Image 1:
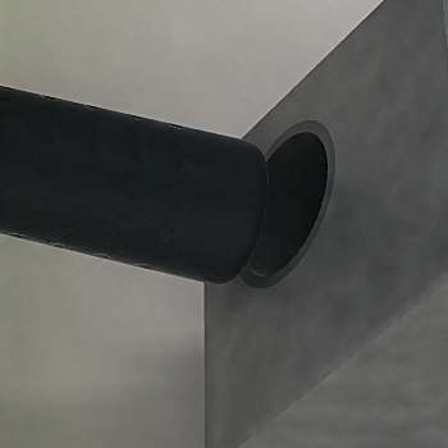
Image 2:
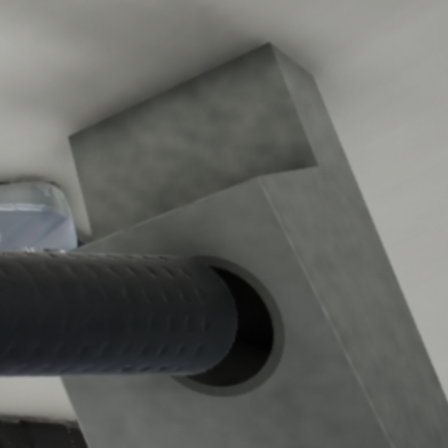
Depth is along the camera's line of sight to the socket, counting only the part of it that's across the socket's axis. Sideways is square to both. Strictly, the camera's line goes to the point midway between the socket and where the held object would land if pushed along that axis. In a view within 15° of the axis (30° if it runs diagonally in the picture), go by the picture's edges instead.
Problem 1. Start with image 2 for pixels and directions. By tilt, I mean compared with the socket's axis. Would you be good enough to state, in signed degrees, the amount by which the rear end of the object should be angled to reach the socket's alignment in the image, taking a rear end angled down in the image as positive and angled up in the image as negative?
+9.6°

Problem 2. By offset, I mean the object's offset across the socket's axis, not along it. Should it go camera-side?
Yes.

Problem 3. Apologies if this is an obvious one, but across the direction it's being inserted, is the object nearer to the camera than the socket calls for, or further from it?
further

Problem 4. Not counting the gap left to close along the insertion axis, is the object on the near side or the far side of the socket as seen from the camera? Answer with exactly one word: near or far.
far

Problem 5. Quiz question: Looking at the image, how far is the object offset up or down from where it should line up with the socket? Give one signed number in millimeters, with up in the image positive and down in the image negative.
+4 mm
